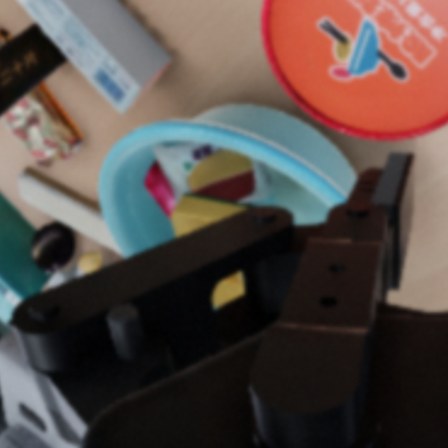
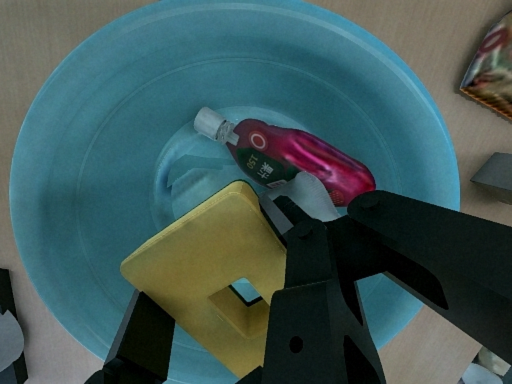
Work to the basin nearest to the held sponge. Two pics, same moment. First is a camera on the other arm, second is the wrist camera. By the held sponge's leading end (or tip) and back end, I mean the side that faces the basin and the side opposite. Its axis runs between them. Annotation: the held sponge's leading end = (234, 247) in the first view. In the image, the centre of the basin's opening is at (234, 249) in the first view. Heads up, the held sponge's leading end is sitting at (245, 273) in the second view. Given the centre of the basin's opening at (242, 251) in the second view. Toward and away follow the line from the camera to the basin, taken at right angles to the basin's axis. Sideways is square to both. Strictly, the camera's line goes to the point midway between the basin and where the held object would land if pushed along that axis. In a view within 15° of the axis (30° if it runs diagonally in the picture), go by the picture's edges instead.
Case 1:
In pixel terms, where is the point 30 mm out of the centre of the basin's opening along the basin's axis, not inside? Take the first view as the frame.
(219, 277)

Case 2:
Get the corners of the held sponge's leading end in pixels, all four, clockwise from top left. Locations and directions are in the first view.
(181, 190), (265, 206), (283, 297), (209, 281)

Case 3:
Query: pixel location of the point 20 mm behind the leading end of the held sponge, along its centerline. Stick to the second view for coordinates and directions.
(245, 301)

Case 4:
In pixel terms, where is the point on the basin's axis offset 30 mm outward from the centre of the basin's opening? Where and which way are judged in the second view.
(240, 289)

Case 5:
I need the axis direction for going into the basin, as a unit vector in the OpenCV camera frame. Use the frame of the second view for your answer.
[-0.03, -0.31, 0.95]

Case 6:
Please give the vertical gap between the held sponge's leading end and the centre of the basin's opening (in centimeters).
0.60 cm

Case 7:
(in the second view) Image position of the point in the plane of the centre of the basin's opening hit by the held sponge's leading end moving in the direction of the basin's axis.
(245, 266)

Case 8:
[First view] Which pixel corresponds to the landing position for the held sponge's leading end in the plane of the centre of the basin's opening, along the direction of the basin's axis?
(237, 242)

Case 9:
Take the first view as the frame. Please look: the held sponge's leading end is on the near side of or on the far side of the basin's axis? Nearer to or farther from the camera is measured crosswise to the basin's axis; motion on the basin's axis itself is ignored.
near side

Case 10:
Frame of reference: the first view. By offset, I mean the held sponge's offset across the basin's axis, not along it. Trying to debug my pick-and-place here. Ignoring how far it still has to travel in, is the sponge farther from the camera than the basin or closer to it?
Closer

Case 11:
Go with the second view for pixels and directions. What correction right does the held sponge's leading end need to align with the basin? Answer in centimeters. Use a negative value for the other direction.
-0.22

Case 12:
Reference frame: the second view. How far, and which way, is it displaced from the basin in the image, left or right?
2.2 mm right
